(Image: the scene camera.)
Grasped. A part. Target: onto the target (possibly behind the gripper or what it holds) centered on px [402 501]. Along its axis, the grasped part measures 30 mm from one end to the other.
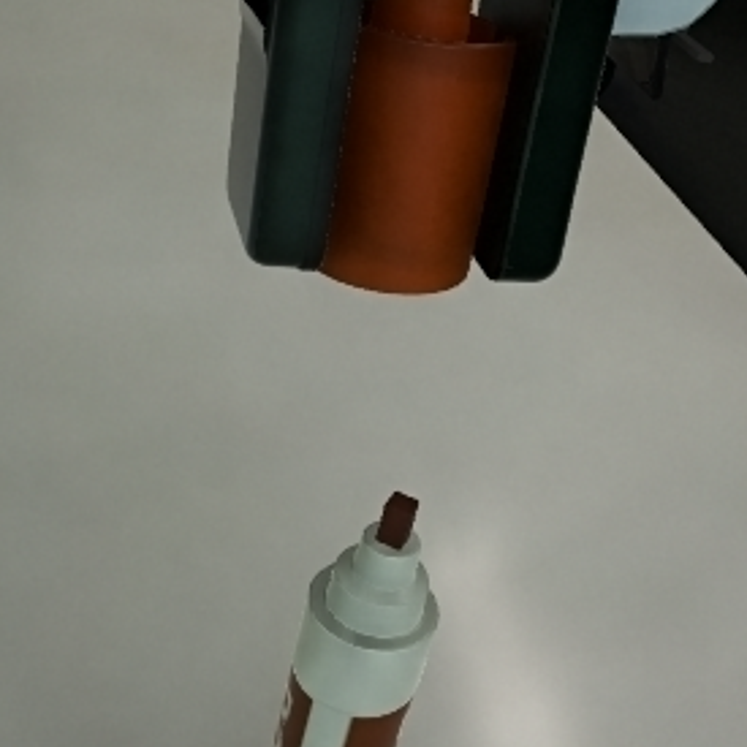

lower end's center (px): [385, 260]
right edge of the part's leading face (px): [468, 275]
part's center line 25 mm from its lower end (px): [419, 27]
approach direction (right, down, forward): [-0.25, 0.85, 0.47]
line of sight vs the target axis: 54 degrees
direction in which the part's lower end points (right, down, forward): [-0.17, 0.89, 0.43]
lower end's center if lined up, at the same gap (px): [470, 263]
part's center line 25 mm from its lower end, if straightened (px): [439, 34]
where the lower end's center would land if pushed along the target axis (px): [325, 507]
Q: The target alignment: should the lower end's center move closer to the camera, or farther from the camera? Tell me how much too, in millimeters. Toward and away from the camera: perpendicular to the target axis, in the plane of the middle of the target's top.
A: farther, 4.9 mm
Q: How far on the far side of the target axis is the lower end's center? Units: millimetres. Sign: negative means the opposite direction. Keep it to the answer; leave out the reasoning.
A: -4.9
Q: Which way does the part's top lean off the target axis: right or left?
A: left
